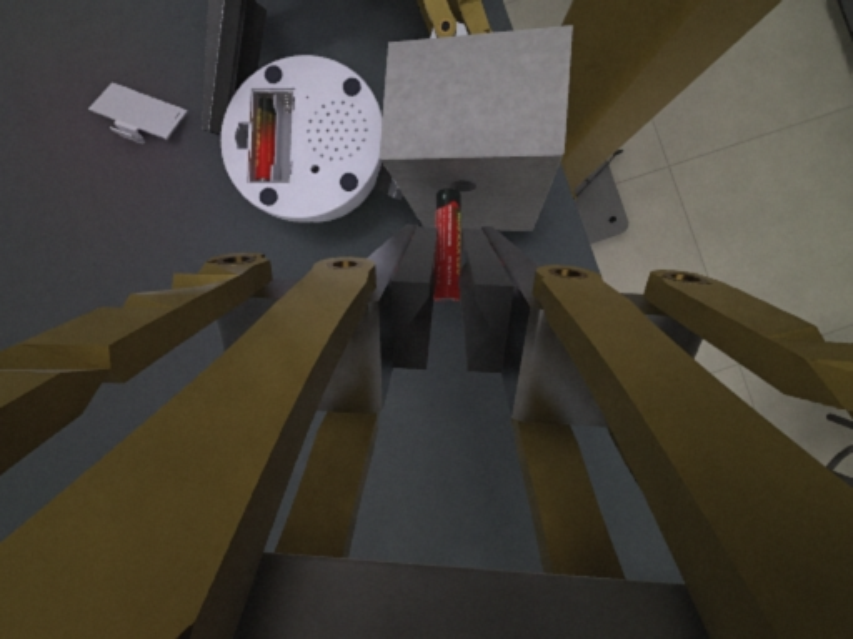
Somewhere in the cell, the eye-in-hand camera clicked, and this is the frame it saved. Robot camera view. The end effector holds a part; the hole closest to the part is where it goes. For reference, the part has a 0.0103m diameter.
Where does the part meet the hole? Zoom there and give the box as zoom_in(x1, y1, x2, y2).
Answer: zoom_in(350, 130, 520, 300)
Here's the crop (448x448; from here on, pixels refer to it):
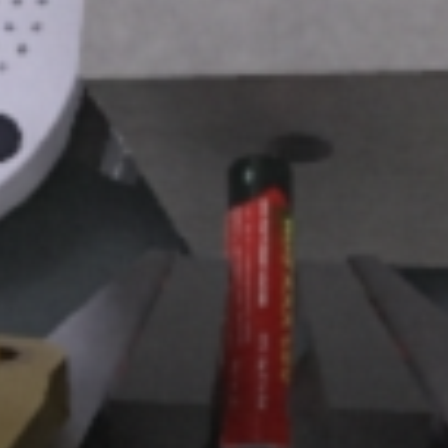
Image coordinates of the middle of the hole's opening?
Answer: (298, 149)
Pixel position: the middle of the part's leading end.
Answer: (259, 163)
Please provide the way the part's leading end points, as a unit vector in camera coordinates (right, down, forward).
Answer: [0.02, -0.99, 0.11]
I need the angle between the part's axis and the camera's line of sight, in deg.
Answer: 62.9
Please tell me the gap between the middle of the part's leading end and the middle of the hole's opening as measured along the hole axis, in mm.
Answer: 5.8
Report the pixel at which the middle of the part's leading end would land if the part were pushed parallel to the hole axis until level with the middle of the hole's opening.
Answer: (262, 125)
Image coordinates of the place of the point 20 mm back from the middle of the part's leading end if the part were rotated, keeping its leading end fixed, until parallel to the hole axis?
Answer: (250, 293)
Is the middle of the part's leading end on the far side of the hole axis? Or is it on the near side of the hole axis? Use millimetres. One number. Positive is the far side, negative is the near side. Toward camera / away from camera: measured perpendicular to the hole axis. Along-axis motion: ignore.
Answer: -7.7
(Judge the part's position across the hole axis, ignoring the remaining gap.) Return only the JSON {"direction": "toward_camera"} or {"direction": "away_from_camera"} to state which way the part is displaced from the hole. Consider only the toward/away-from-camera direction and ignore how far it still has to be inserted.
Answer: {"direction": "toward_camera"}
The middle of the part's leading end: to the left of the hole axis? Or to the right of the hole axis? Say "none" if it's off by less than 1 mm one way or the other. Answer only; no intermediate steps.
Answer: left
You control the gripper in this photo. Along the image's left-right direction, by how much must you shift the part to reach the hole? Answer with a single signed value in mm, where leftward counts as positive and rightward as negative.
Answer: -5.9 mm
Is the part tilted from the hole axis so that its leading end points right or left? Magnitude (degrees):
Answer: 3.4° left
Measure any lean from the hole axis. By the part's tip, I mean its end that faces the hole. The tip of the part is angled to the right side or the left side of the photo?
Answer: It is angled to the left side.
